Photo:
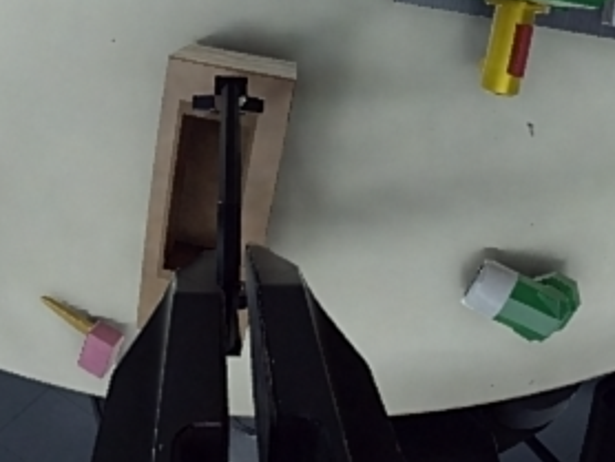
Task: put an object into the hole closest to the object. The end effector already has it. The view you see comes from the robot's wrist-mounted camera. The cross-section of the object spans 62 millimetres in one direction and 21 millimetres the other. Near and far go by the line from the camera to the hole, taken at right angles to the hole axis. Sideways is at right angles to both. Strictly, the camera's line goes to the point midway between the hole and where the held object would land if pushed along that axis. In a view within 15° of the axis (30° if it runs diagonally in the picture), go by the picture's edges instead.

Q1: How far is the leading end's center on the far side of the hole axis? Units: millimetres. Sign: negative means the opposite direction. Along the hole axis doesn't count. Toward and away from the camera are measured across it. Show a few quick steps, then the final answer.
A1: Leading end at [224, 198], hole at [203, 203]
Gap along the axis ≈ 19.6 mm
Pushed straight in, it lands at [232, 176]
Its miss has a component of 36.3 px towards the camera
Scale that way ≈ 2.5 px/mm
Offset = 36.3 / 2.5 = 14.5 mm
Answer: -14.5
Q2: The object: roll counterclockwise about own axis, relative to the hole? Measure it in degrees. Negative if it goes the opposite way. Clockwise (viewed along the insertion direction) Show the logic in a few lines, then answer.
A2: Across its leading end, its midline runs from [206, 197] to [243, 198]
Matched to the hole, that would run from [206, 194] to [243, 201]
So it's rolled about 8° counterclockwise
Answer: 8
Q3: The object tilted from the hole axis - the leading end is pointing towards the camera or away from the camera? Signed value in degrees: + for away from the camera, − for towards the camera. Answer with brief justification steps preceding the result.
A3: If it were straight, the object would be seen about 25° from end-on
It's seen about 5° from end-on
Its tail end leans 25 - 5 = 20° towards the camera, so its leading end points away from the camera
Answer: 20
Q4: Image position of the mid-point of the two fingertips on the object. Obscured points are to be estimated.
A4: [226, 270]
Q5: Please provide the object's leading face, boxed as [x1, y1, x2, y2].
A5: [204, 101, 245, 291]
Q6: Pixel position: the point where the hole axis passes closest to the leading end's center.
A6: [192, 227]
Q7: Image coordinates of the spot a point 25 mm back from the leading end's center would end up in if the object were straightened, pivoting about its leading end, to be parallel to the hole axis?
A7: [211, 234]
